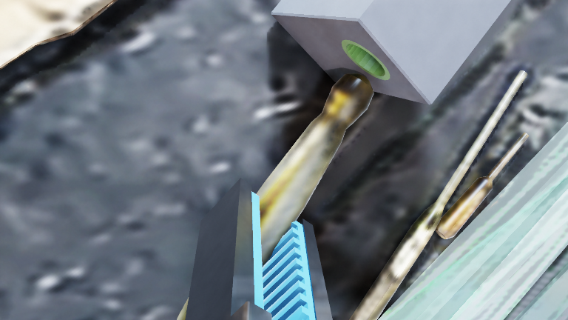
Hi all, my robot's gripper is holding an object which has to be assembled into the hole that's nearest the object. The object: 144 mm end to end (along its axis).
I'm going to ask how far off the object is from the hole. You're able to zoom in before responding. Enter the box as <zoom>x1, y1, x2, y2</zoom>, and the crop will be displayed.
<zoom>210, 0, 400, 190</zoom>
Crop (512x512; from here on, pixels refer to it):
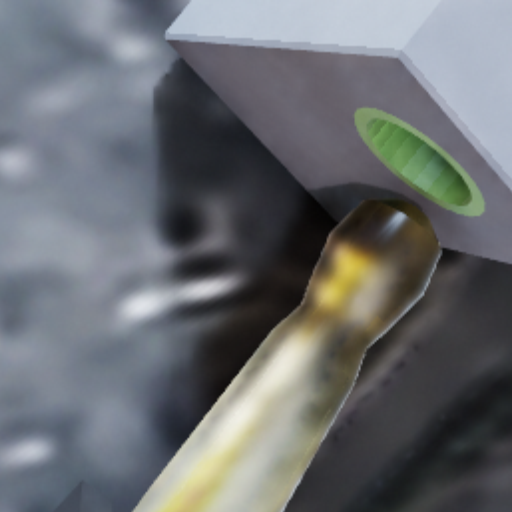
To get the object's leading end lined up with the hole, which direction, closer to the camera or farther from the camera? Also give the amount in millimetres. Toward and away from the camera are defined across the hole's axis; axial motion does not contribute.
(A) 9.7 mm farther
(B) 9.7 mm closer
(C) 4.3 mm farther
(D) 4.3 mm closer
B
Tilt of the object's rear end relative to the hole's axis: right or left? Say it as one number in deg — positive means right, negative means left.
3
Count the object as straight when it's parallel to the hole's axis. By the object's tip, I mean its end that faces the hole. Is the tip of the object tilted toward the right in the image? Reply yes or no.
no
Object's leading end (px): (412, 212)
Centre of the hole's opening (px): (418, 162)
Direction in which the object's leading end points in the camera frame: [0.57, -0.82, 0.10]
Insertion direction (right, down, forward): [0.62, -0.78, 0.11]
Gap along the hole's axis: 1.2 mm
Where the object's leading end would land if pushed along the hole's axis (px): (420, 203)
